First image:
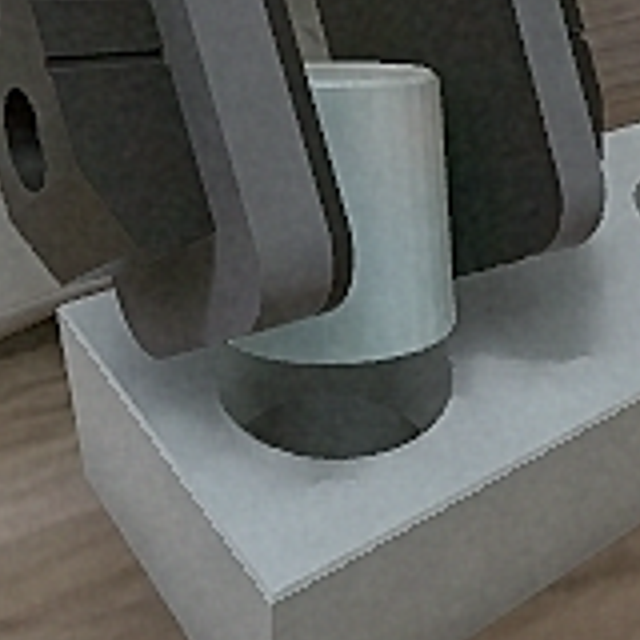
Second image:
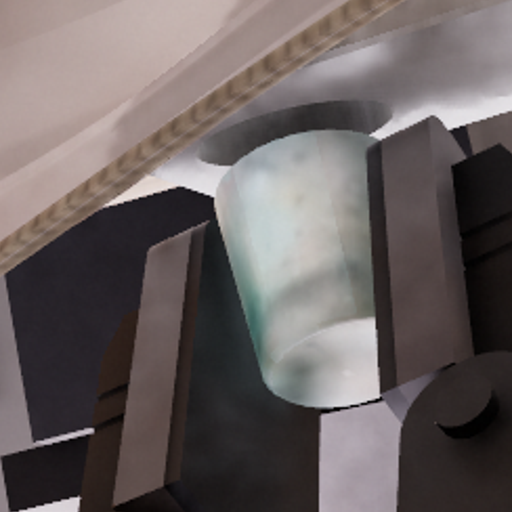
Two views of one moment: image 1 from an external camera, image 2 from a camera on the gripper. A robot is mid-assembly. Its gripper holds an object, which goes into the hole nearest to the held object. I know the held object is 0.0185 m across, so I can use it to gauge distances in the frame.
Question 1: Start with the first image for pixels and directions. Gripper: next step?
Tilt the object's tail end 4 deg to the right and 20 deg toward the viewer, pivoting on its leading end. Then guide it straight in.
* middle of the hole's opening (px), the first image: (336, 372)
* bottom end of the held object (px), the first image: (340, 321)
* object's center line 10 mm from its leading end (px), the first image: (336, 200)
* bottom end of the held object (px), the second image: (307, 187)
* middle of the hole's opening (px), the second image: (294, 134)
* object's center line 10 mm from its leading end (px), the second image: (329, 273)
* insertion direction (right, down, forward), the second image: [-0.20, -0.93, 0.31]
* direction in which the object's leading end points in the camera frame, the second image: [-0.17, -0.76, 0.62]
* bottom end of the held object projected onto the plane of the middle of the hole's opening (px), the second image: (296, 134)
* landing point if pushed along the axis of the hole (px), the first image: (338, 372)
